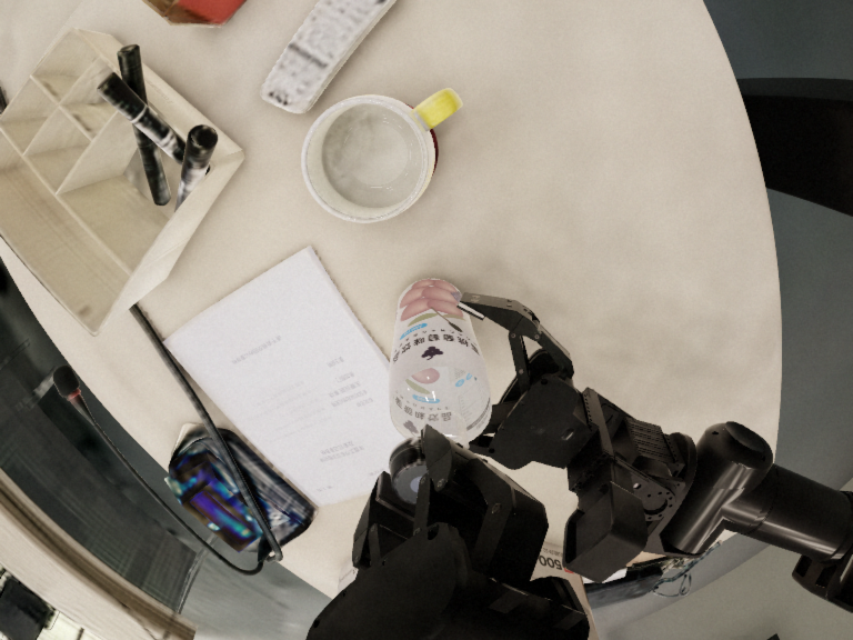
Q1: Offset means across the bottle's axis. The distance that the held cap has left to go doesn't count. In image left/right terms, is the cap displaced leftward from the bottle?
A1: Yes

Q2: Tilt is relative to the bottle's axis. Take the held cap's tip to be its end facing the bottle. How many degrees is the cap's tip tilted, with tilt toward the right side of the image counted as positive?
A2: -4°

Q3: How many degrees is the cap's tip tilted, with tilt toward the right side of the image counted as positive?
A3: -4°

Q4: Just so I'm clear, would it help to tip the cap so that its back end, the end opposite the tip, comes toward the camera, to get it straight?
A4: No

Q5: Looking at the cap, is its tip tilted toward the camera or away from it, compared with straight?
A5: away

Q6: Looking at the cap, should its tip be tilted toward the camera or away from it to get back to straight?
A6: toward
